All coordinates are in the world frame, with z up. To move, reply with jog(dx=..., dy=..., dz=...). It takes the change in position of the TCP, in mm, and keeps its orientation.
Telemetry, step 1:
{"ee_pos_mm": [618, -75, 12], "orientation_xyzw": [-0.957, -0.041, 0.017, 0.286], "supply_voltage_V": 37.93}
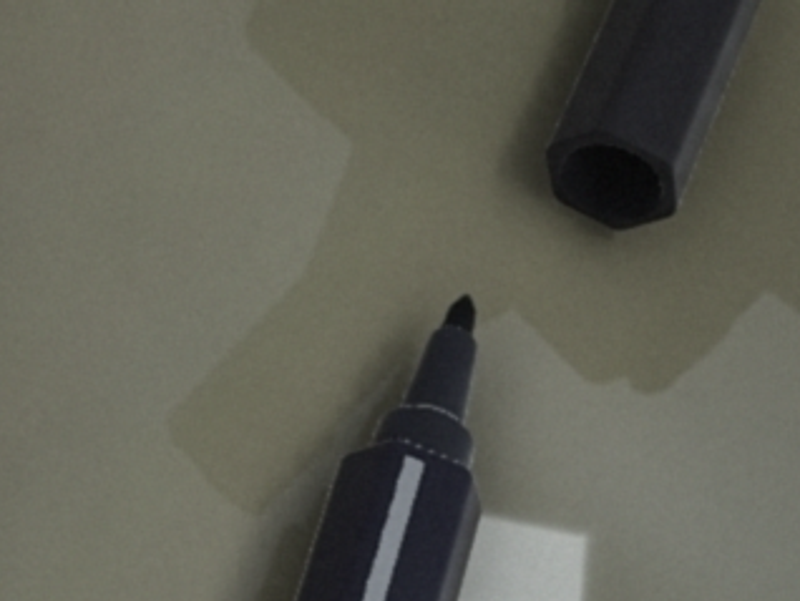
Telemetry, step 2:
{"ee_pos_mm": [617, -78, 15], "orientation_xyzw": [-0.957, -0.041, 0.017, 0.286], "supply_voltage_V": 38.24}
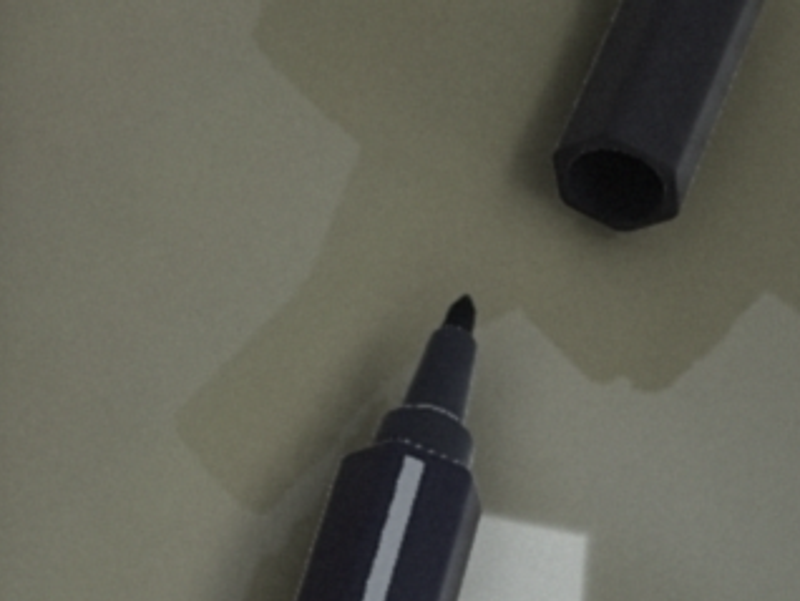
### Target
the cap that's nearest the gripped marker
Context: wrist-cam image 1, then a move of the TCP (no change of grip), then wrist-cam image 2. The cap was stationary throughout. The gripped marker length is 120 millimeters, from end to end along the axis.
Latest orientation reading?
[-0.957, -0.041, 0.017, 0.286]
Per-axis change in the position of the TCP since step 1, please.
[-1, -3, 3]
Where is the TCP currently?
[617, -78, 15]
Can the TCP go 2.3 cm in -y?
jog(dx=0, dy=-23, dz=0)
